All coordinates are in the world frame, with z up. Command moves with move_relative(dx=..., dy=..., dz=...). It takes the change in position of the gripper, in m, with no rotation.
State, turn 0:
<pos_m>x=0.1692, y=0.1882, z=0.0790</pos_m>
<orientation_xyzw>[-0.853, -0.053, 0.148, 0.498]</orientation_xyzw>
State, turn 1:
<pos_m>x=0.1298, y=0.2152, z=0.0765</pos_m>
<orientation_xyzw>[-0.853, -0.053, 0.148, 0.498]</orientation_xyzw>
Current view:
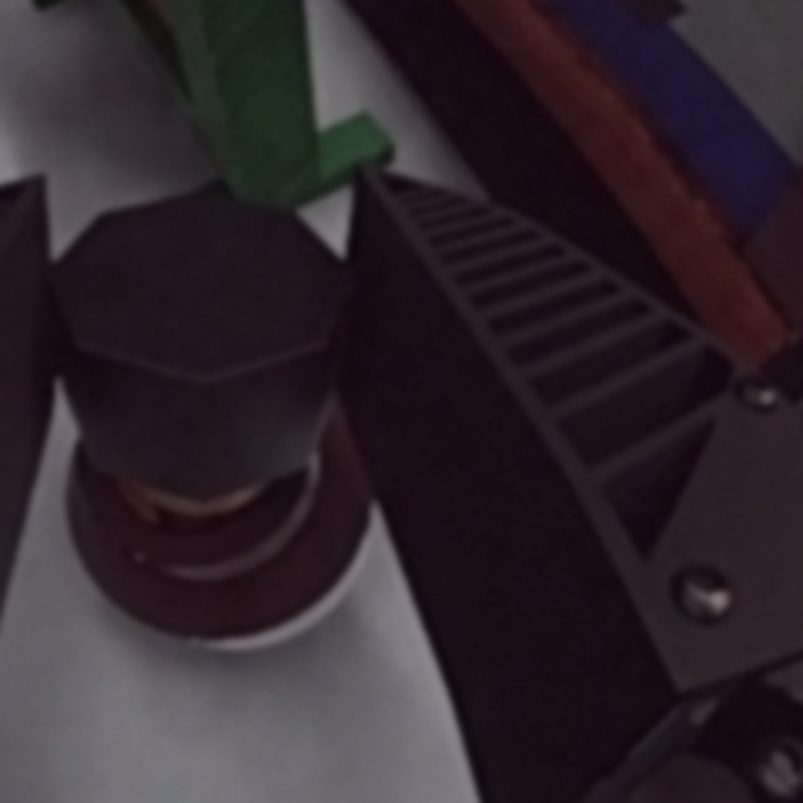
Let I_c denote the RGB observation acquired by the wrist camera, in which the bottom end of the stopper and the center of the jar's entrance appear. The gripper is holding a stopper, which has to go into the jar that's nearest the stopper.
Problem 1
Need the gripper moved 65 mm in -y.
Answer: move_relative(dx=0.0000, dy=-0.0650, dz=0.0000)
